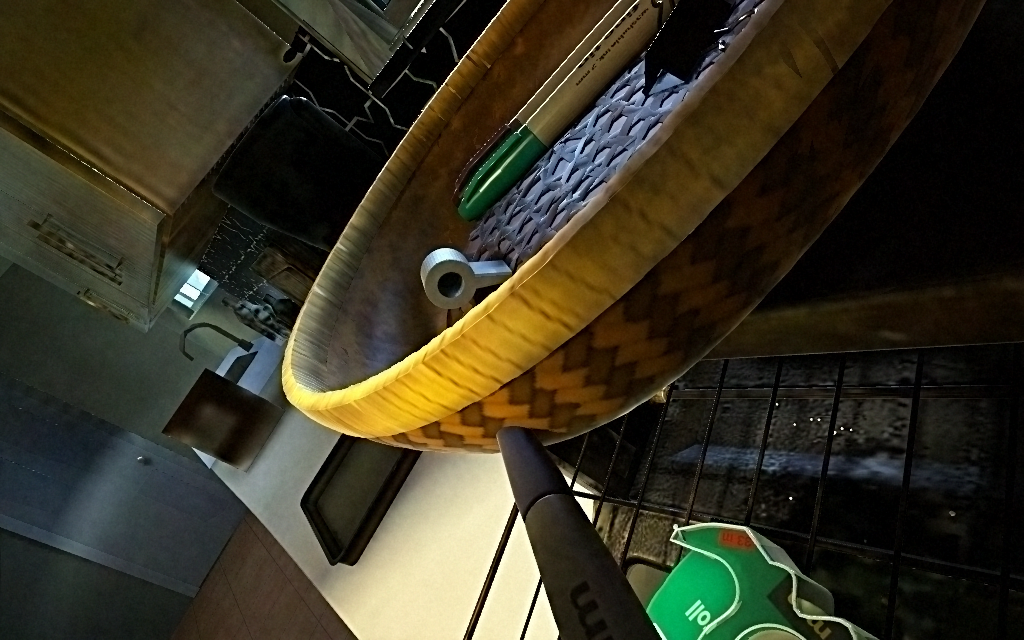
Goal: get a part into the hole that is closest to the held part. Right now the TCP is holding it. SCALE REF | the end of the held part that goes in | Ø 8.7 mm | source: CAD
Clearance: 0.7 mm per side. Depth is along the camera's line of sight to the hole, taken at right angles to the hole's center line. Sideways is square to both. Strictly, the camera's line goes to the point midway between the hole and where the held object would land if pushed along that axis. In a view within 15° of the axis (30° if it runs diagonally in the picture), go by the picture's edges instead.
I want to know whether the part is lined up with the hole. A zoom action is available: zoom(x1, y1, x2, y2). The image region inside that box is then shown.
zoom(320, 140, 750, 570)
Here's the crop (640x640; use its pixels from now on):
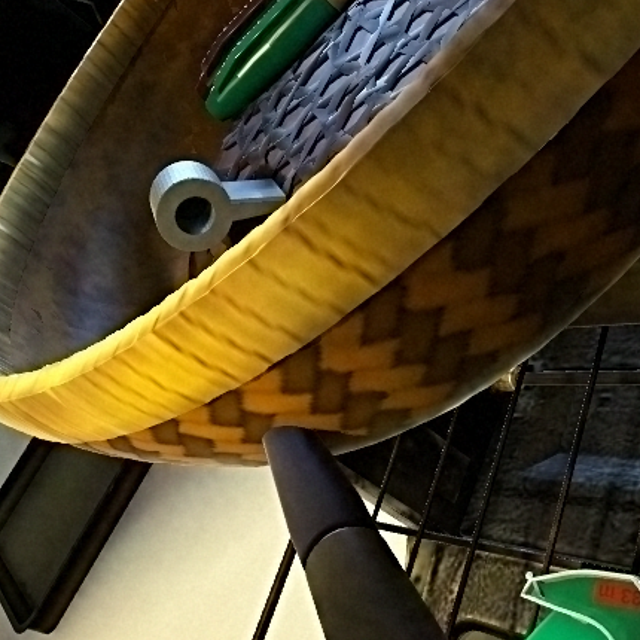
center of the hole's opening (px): x=195, y=215
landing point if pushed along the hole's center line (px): x=187, y=202
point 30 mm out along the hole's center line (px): x=213, y=258
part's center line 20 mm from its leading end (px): x=331, y=528
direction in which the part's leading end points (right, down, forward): [-0.26, -0.39, 0.88]
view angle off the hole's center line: 20°
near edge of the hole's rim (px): x=187, y=198

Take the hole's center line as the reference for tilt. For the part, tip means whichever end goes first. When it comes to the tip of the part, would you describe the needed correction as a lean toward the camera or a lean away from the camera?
Away

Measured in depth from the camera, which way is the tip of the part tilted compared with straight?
Toward the camera
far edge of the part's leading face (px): x=295, y=452
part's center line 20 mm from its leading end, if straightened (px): x=326, y=525
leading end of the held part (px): x=286, y=432
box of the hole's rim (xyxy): [174, 196, 215, 234]

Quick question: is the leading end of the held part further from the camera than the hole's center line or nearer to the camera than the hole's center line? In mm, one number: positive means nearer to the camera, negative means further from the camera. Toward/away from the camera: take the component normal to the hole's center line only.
4.0
